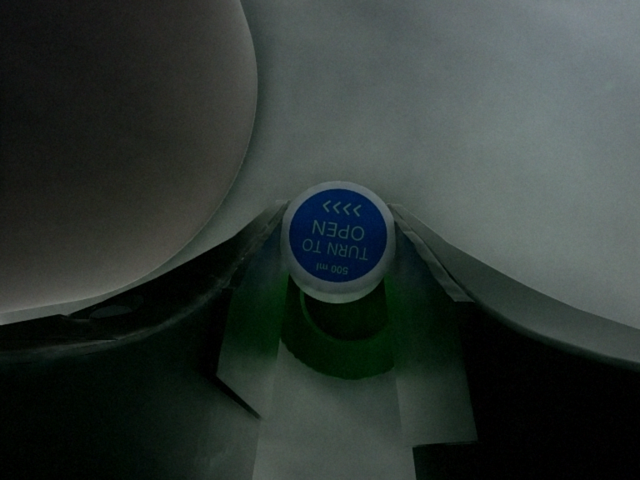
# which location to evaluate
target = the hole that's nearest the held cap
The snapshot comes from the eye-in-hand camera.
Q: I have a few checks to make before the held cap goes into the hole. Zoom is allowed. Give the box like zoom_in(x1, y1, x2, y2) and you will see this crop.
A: zoom_in(200, 80, 540, 420)
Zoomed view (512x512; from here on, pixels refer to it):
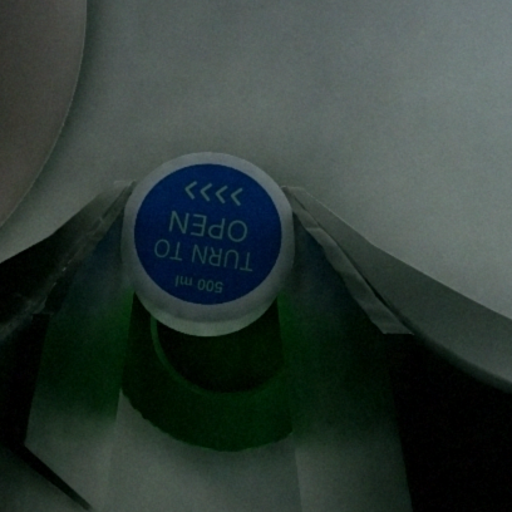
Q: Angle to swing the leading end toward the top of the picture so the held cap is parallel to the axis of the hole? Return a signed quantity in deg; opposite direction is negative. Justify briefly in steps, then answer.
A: Leading end at (206, 257)
10 mm back along its center line: (207, 242)
If it were straight, that would be at (203, 253)
The difference has a component of 10.7 px toward the top of the picture
At about 5.68 px/mm, that's 10.7 / 5.68 = 1.9 mm
Its tail end leans asin(1.9 / 10) = 11° that way, so its leading end points toward the bottom of the picture
Answer: 11
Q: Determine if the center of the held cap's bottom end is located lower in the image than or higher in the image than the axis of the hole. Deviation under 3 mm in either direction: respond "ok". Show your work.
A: Leading end at (206, 257), hole at (225, 322)
Gap along the axis ≈ 14.0 mm
Pushed straight in, it lands at (209, 261)
Its miss has a component of 61.2 px toward the top of the picture
Scale that way ≈ 4.7 px/mm
Offset = 61.2 / 4.7 = 13.0 mm
Answer: higher
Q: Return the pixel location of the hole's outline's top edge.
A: (224, 247)
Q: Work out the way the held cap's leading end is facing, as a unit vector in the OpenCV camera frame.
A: [0.03, 0.28, 0.96]
